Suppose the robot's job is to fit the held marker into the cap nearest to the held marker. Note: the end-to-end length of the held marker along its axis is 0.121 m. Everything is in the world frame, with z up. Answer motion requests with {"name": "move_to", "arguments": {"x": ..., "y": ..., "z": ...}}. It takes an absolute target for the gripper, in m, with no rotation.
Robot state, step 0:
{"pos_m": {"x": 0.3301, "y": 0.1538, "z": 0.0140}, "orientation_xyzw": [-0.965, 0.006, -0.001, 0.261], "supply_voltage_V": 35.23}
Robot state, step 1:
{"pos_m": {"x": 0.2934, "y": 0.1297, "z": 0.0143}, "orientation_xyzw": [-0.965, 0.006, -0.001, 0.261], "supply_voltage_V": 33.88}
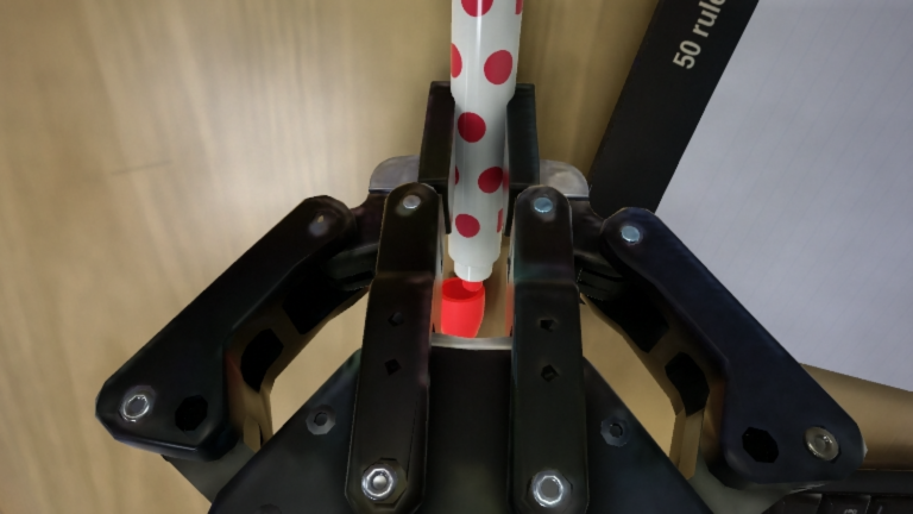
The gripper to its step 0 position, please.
{"name": "move_to", "arguments": {"x": 0.3301, "y": 0.1538, "z": 0.0140}}
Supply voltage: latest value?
33.88 V
